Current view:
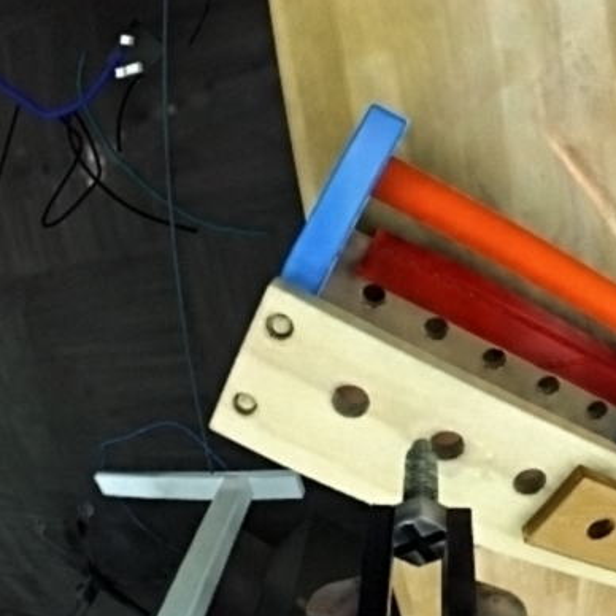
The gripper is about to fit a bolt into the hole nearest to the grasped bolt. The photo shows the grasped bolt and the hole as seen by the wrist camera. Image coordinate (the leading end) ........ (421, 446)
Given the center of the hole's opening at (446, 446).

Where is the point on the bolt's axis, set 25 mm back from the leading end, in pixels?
(420, 487)
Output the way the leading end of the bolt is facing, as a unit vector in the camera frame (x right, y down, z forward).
[0.04, -0.26, 0.97]
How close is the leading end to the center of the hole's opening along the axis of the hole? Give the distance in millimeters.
10.8 mm
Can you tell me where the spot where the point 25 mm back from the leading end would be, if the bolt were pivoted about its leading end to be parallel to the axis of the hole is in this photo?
(421, 492)
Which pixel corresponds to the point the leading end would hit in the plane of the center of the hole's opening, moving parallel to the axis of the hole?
(421, 429)
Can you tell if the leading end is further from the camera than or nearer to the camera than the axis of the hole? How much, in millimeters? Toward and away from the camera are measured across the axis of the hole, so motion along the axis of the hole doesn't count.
8.4 mm nearer
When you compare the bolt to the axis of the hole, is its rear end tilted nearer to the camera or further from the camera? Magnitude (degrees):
5 degrees nearer
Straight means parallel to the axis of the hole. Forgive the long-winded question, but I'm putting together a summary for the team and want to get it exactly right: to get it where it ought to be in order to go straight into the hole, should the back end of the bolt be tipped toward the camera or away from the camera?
Away
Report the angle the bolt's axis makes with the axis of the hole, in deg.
5
